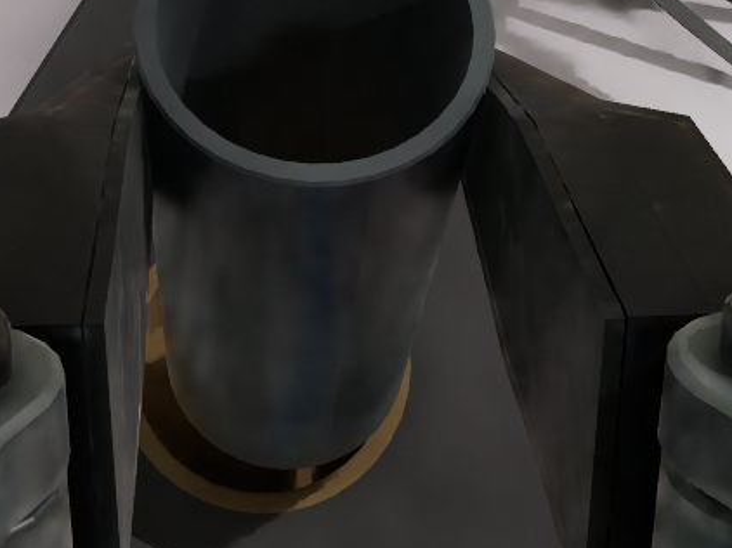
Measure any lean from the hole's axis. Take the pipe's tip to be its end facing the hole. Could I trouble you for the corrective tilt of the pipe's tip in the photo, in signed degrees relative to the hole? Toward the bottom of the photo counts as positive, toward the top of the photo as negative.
-8°

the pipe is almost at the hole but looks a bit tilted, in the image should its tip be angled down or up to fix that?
its tip should be angled up.

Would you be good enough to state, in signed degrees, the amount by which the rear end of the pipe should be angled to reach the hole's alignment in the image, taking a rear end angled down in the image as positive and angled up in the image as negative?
+8°

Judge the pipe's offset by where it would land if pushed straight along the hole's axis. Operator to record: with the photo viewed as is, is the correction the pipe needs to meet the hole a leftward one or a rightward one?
Leftward
